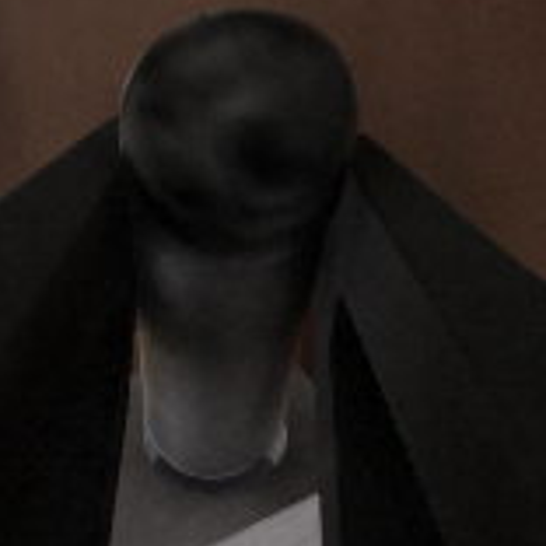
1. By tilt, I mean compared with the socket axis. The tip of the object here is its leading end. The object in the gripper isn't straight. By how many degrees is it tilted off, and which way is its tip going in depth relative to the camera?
13°, tip away from the camera
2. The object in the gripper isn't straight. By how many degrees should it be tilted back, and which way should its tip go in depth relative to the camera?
13°, tip toward the camera
